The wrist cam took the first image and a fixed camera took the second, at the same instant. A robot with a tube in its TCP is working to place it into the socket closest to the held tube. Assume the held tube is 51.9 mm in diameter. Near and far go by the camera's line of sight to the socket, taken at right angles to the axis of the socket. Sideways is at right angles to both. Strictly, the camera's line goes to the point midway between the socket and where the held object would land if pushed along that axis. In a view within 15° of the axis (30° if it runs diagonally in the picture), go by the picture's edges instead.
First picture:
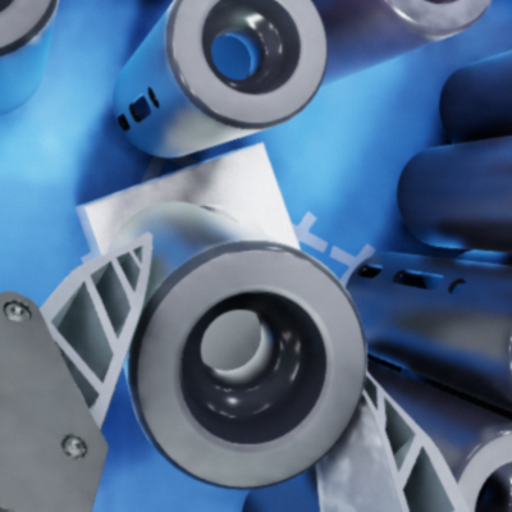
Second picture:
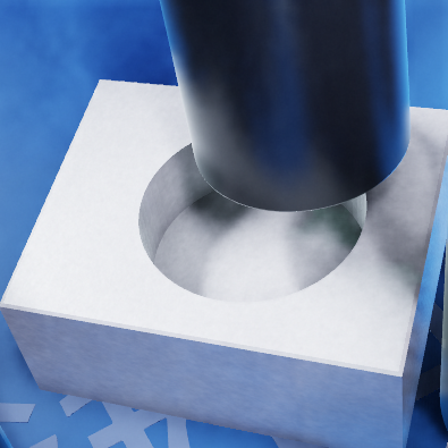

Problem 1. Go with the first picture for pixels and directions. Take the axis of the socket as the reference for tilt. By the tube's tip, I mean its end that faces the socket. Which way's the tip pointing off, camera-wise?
Away from the camera.

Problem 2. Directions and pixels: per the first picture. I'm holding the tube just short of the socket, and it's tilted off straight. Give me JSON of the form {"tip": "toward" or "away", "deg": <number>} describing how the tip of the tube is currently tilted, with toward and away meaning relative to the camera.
{"tip": "away", "deg": 3}

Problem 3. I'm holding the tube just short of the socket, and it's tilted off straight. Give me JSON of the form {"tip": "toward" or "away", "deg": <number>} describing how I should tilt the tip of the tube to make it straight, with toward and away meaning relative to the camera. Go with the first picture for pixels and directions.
{"tip": "toward", "deg": 3}

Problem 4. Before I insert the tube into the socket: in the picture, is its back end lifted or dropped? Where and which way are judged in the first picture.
Dropped

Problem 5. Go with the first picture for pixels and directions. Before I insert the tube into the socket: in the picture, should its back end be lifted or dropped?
Lifted

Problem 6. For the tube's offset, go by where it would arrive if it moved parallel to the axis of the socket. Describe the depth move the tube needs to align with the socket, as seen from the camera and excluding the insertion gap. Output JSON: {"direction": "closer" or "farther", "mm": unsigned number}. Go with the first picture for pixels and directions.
{"direction": "farther", "mm": 18.7}

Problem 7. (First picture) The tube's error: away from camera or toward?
Toward the camera.

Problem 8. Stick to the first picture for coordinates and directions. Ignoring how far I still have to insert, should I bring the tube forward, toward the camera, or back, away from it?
I should bring it back.
